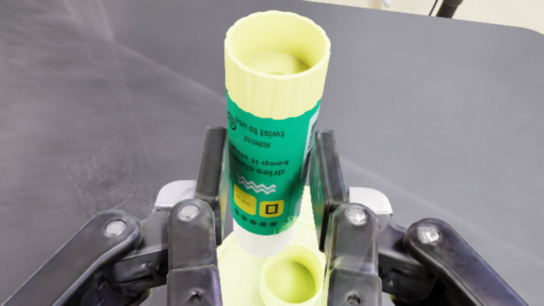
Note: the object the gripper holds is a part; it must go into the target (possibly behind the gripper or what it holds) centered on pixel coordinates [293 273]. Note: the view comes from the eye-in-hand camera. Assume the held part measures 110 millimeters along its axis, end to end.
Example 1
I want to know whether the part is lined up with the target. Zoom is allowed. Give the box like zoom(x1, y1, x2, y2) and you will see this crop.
zoom(130, 6, 430, 306)
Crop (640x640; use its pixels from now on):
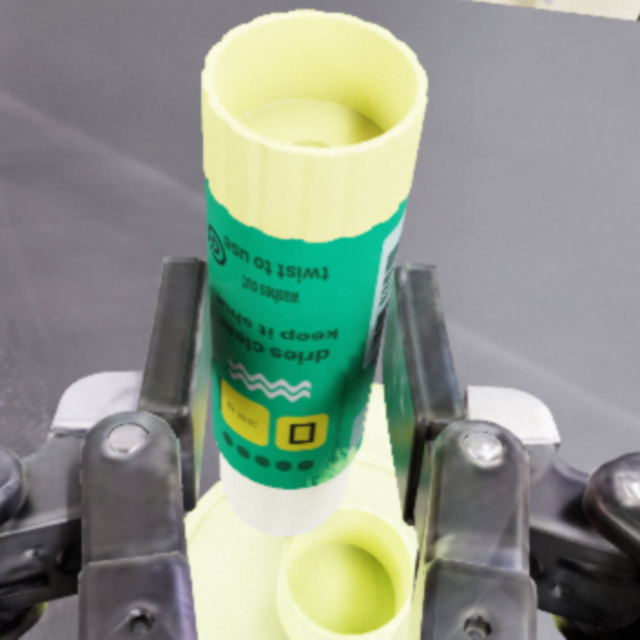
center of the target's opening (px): [349, 570]
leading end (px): [283, 485]
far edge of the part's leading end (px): [295, 437]
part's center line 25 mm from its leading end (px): [288, 422]
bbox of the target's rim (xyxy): [285, 509, 412, 635]
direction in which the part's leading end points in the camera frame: [-0.05, 0.62, 0.78]
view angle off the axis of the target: 15 degrees
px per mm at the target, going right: 4.6
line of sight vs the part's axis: 29 degrees
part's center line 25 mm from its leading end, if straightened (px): [287, 443]
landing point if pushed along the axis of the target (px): [282, 501]
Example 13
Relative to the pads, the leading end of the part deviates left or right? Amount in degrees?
1 degree left
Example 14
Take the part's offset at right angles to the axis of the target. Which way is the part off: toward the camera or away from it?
Away from the camera, 12.1 mm.
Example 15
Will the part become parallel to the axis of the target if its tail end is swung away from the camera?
no
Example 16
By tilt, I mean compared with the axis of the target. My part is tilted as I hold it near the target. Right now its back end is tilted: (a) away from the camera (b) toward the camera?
a
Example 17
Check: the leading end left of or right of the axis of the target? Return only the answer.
left
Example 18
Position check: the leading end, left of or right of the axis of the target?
left
